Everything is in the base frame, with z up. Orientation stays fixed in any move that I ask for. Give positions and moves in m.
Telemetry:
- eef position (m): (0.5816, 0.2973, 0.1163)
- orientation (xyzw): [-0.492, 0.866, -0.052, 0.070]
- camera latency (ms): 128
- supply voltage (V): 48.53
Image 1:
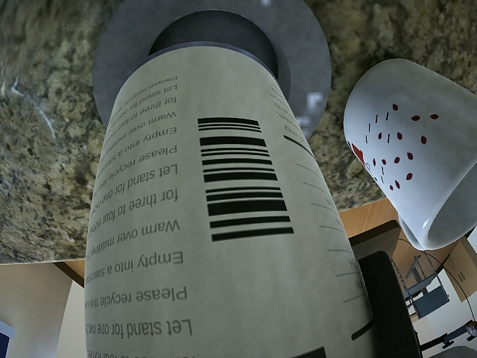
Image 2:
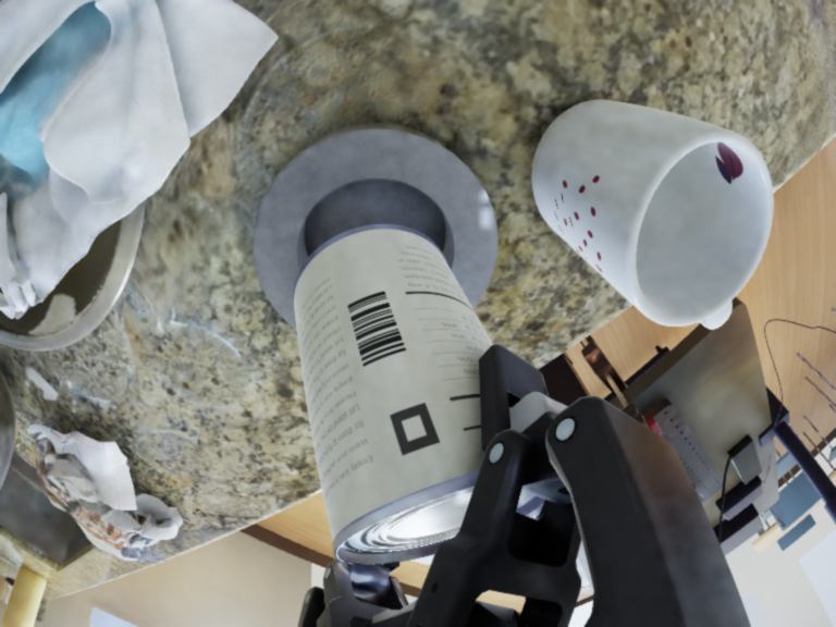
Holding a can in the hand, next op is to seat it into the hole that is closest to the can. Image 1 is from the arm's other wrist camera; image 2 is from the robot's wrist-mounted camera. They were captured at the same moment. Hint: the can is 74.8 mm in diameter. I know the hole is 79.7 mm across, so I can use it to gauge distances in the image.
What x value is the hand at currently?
0.5816
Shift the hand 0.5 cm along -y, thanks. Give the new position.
(0.5816, 0.2923, 0.1163)
